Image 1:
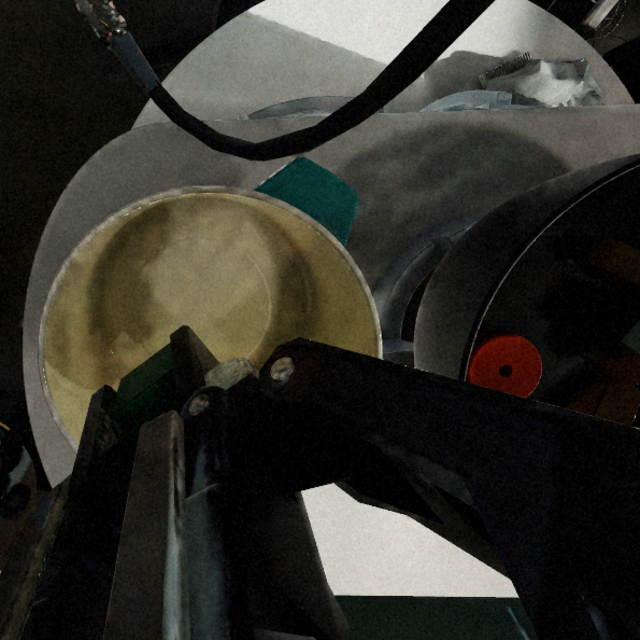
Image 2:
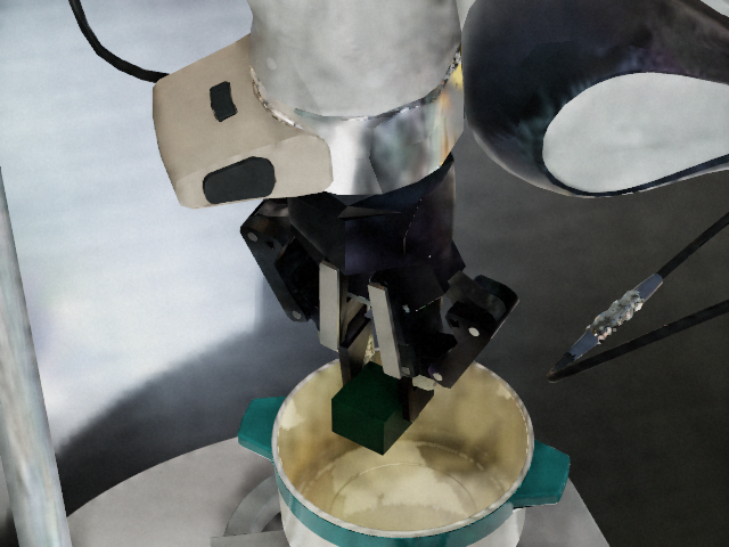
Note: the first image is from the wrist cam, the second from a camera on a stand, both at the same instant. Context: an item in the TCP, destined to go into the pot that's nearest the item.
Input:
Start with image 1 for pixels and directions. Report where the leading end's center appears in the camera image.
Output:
[179, 389]
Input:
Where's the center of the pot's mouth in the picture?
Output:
[207, 359]
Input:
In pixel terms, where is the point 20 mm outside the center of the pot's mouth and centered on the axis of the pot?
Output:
[211, 389]
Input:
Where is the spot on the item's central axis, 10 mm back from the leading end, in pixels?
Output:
[179, 405]
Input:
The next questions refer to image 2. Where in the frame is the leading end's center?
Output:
[375, 423]
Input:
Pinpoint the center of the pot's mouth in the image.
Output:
[402, 436]
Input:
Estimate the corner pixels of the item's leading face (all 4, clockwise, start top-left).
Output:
[368, 391], [419, 416], [382, 456], [331, 431]
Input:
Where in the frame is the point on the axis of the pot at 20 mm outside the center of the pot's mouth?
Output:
[402, 406]
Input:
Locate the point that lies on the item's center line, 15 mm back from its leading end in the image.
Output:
[375, 401]
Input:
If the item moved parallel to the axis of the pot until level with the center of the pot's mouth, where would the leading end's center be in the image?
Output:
[375, 427]
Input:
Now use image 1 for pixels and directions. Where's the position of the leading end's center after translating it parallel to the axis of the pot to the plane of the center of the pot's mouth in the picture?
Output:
[179, 385]
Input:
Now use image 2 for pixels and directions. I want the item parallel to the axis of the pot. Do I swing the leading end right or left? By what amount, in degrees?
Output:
1° right
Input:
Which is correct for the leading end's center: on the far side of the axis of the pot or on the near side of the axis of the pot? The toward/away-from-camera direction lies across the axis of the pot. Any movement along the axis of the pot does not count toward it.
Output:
far side
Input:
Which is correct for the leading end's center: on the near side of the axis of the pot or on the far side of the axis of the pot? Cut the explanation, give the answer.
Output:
far side
